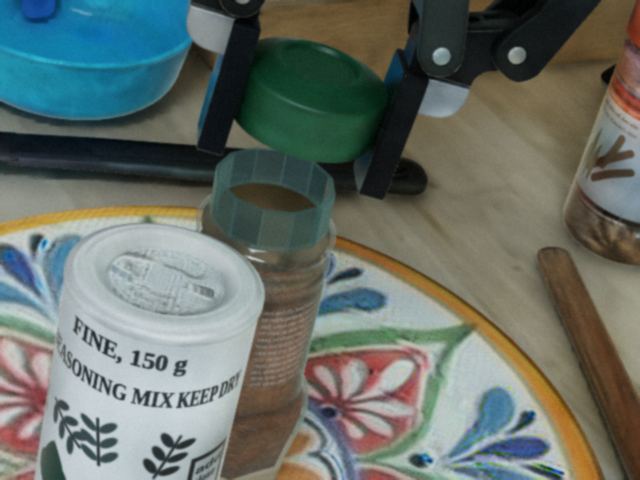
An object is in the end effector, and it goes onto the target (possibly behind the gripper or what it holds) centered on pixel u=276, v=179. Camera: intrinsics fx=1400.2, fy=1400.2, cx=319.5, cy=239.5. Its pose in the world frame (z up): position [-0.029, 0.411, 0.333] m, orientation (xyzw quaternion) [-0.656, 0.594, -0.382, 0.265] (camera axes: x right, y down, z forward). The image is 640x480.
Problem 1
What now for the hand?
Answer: Tilt the object's top 5.8 degrees to the left and 2.6 degrees toward the viewer, pivoting on its leading end. Shift the object 3.3 mm to the left and 2.7 mm away from the viewer. Then slide it straight on.

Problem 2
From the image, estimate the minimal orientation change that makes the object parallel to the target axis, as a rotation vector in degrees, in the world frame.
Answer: [-6, -2, 0]

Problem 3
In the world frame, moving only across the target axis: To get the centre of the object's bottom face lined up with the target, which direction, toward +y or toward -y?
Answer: +y

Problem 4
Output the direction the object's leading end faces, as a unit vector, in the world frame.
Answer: [-0.04, 0.10, -0.99]

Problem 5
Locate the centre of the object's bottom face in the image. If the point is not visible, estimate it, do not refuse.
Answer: (300, 122)

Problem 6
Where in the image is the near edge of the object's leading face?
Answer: (293, 157)

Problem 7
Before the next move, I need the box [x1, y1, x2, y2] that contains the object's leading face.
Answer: [229, 84, 370, 163]

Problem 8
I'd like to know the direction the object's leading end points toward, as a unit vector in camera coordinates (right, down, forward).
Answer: [-0.29, 0.80, 0.52]

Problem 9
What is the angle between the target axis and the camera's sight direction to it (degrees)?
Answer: 57.5 degrees

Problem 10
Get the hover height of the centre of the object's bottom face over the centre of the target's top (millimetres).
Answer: 21.3 mm

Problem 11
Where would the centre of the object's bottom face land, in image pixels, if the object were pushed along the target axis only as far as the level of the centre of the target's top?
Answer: (286, 187)

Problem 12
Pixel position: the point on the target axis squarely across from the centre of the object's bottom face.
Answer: (289, 115)

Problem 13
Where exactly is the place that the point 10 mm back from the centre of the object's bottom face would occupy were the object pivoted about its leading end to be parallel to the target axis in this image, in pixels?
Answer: (306, 91)
